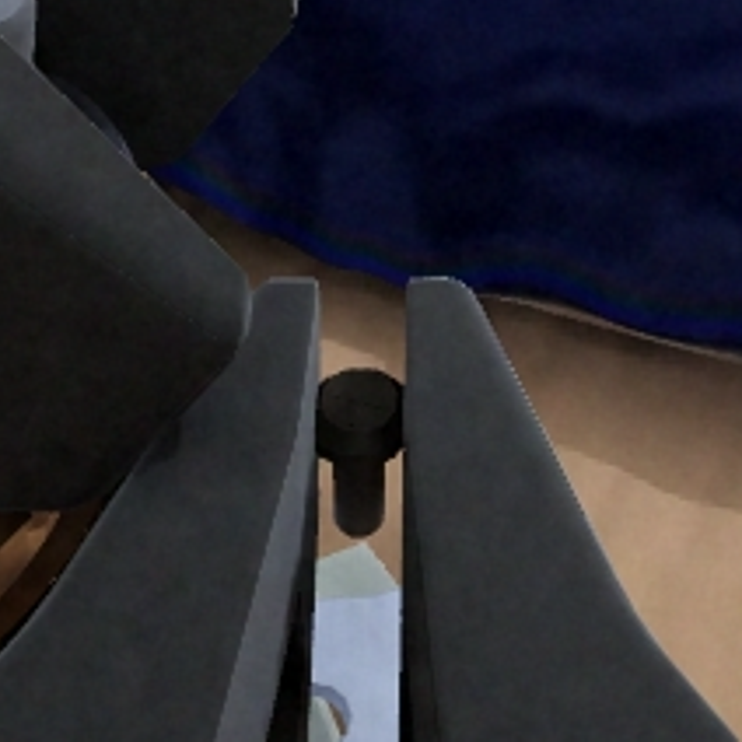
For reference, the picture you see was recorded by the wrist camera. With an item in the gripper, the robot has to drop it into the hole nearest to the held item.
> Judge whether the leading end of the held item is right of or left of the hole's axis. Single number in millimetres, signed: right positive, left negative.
0.0
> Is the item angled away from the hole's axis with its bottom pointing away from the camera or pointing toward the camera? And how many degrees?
away, 1.5 deg
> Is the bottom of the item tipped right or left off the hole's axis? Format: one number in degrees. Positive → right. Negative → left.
+8.2
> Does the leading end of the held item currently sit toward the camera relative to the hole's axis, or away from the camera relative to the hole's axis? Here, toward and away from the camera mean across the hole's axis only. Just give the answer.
toward
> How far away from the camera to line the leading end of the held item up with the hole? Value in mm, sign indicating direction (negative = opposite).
+2.4
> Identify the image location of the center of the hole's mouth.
[314, 716]
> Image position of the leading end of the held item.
[359, 520]
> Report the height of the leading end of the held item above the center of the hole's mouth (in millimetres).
22.4 mm
